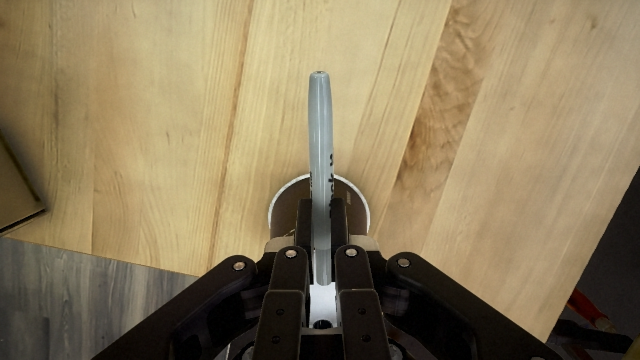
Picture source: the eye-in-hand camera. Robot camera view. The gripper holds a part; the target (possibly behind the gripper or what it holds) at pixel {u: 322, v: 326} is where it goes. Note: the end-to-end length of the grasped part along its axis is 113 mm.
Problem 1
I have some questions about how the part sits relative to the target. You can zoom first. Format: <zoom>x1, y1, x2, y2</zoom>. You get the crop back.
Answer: <zoom>230, 200, 390, 360</zoom>
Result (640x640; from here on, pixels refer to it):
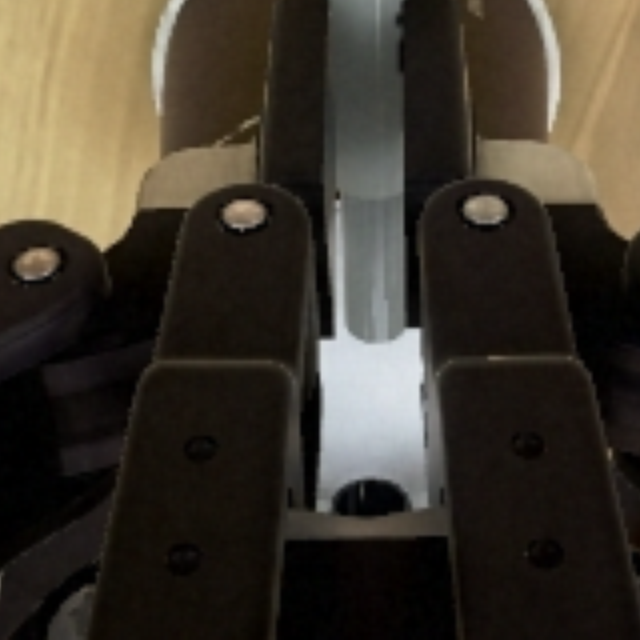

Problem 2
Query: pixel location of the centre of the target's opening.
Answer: (370, 505)

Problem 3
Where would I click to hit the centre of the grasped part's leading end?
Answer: (376, 319)

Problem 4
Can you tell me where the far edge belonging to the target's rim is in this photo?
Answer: (369, 481)

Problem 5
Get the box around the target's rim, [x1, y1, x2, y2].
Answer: [336, 481, 404, 530]

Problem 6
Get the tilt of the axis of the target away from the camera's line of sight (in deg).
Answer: 49.3°

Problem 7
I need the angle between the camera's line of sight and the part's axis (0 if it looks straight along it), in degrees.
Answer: 44.8°

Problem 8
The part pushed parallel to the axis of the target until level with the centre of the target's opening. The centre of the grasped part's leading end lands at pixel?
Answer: (383, 525)

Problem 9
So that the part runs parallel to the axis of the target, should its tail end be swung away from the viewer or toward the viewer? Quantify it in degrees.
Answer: Away, 11.2°

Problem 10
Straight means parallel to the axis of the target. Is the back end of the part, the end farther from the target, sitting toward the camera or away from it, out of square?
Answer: Toward the camera

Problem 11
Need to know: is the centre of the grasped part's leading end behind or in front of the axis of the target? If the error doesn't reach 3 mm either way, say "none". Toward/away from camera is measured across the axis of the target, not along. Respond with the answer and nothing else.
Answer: In front

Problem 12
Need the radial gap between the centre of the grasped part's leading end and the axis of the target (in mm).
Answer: 4.6 mm
